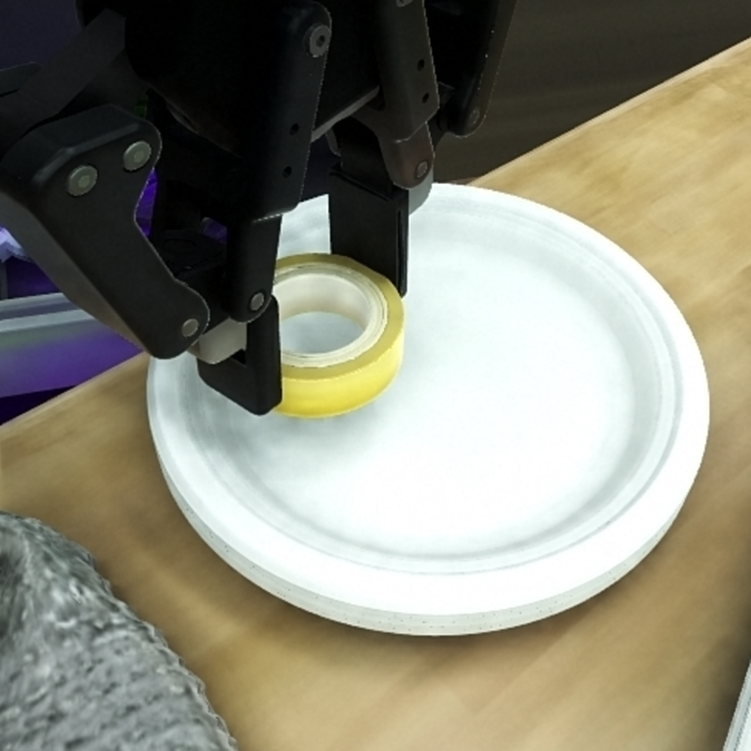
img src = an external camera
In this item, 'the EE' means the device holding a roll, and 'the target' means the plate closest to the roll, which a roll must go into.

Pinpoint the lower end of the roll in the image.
[316, 351]
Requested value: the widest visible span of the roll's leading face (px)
175 px
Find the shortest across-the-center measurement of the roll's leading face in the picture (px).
127 px
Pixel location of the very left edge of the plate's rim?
[180, 344]
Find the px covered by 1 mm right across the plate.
3.6
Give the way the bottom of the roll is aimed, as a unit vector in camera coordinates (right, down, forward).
[-0.09, 0.72, 0.69]
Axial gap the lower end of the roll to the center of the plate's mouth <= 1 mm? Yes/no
No
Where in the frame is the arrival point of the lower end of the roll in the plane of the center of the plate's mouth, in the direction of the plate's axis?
[316, 374]
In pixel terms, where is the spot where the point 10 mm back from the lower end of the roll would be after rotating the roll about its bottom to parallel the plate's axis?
[315, 324]
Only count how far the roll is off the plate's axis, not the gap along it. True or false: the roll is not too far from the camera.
True
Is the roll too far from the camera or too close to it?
Too close to the camera, by 9.6 mm.
